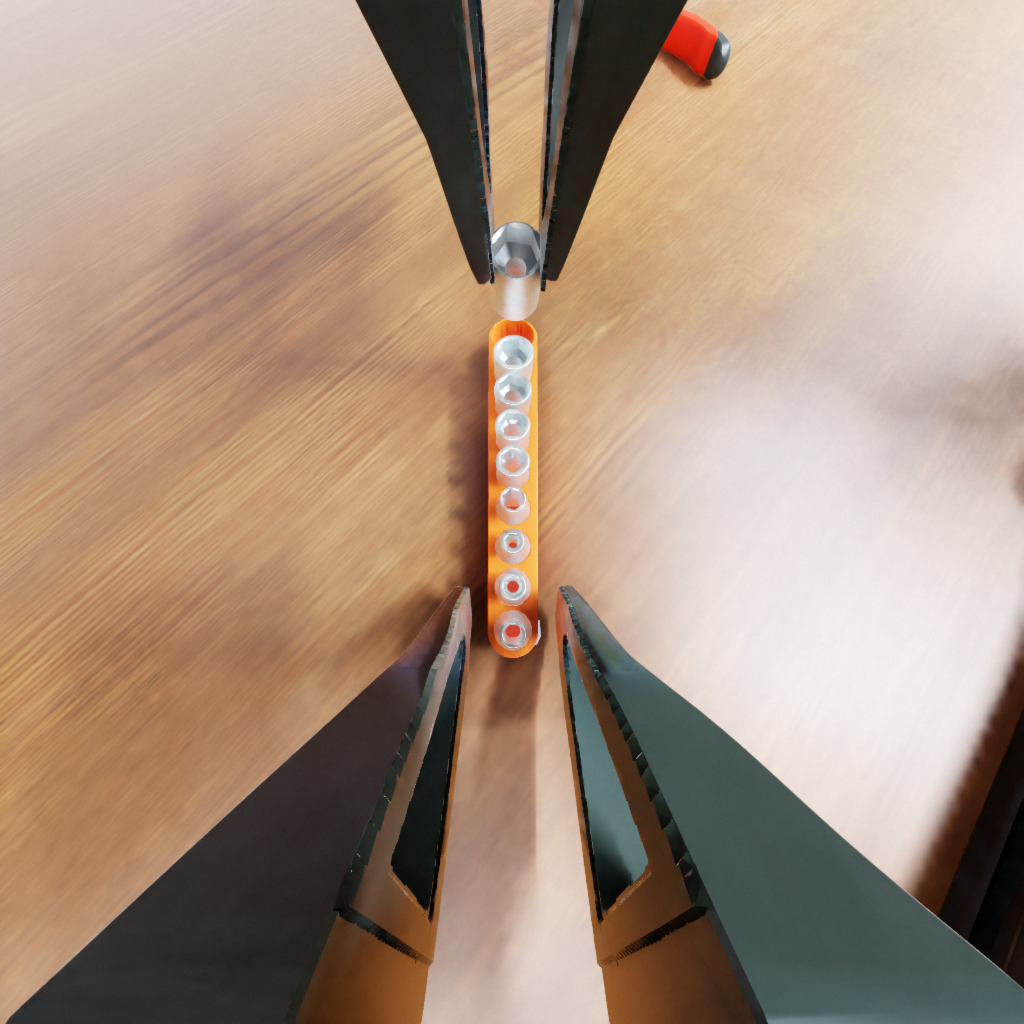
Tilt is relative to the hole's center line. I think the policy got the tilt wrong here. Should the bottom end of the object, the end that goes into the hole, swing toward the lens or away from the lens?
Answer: toward
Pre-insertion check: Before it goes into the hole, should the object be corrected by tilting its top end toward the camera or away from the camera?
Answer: Its top end should be tilted 17° away from the camera.
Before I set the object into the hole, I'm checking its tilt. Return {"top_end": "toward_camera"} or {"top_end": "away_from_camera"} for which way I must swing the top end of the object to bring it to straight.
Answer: {"top_end": "away_from_camera"}
